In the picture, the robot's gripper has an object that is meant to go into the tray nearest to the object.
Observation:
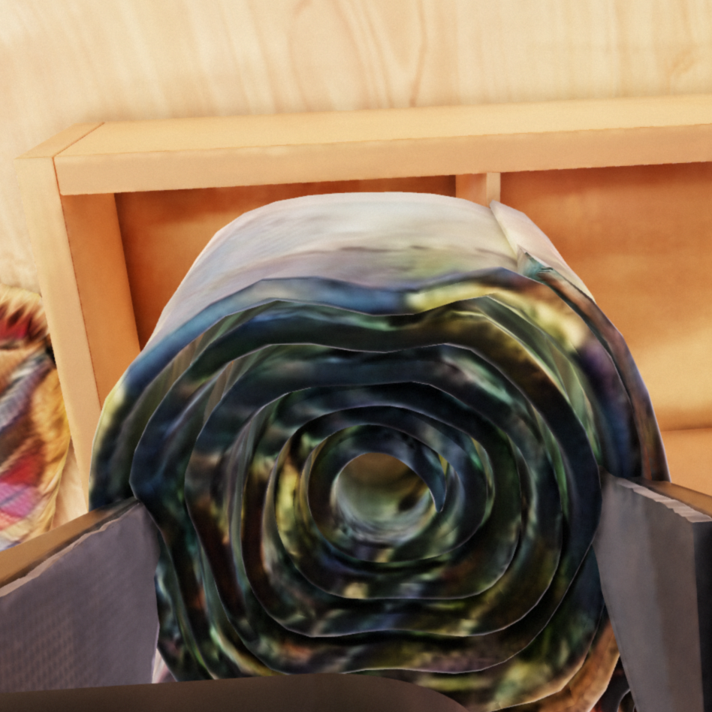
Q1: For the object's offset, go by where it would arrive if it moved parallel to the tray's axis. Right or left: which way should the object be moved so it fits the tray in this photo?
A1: left
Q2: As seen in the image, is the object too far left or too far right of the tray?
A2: Too far right
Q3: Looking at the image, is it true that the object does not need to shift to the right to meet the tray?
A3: Yes
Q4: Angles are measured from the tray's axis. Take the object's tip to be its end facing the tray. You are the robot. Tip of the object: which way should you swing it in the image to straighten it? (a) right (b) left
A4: b
